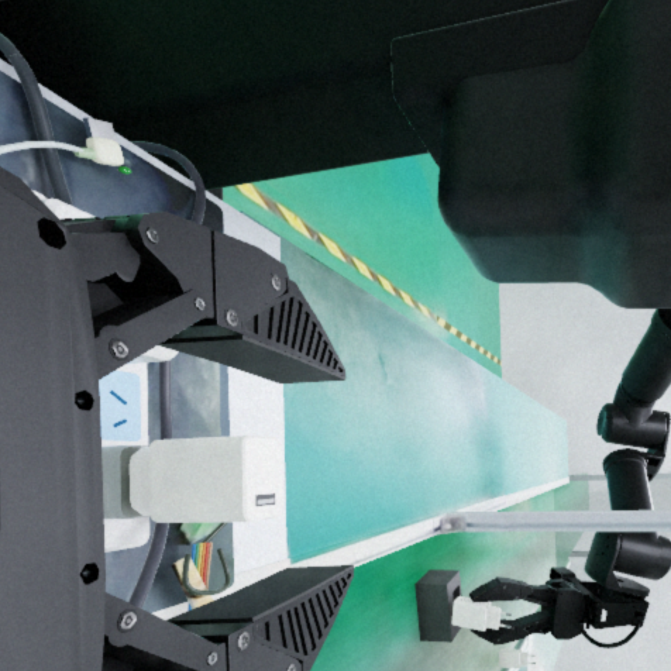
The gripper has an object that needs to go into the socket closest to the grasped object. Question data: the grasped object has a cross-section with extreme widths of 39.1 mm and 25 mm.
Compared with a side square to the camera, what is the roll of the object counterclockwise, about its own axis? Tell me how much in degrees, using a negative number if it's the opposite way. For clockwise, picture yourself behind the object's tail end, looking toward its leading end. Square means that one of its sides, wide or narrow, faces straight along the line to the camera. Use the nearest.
25
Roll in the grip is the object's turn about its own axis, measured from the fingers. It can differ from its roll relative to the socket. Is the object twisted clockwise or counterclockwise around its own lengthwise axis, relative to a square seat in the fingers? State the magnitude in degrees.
2° counterclockwise
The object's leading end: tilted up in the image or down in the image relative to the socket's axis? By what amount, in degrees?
8° up
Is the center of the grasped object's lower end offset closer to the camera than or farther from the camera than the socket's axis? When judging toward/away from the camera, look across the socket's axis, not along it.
Closer
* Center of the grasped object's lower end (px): [455, 610]
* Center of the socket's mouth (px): [457, 601]
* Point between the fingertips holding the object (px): [469, 611]
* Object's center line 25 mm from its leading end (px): [470, 613]
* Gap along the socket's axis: 8.2 mm
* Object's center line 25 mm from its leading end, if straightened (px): [470, 610]
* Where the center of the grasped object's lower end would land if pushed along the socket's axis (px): [450, 610]
